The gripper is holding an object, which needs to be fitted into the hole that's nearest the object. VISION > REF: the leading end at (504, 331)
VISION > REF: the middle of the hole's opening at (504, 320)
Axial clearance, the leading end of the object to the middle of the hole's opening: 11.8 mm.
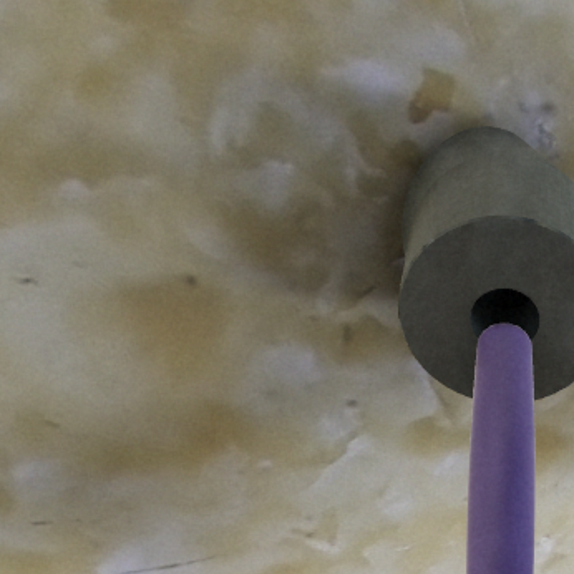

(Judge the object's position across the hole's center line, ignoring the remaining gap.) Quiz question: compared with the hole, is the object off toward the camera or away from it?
Toward it

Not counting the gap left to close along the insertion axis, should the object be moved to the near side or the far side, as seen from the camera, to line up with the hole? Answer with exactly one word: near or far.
far

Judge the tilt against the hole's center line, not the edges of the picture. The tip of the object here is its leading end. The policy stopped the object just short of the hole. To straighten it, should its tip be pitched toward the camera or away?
Its tip should be pitched away from the camera.

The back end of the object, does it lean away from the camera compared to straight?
Yes
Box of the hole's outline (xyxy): [469, 288, 539, 350]
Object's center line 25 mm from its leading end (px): (503, 419)
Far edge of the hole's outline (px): (504, 350)
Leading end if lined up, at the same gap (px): (504, 347)
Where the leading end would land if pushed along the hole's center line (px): (505, 304)
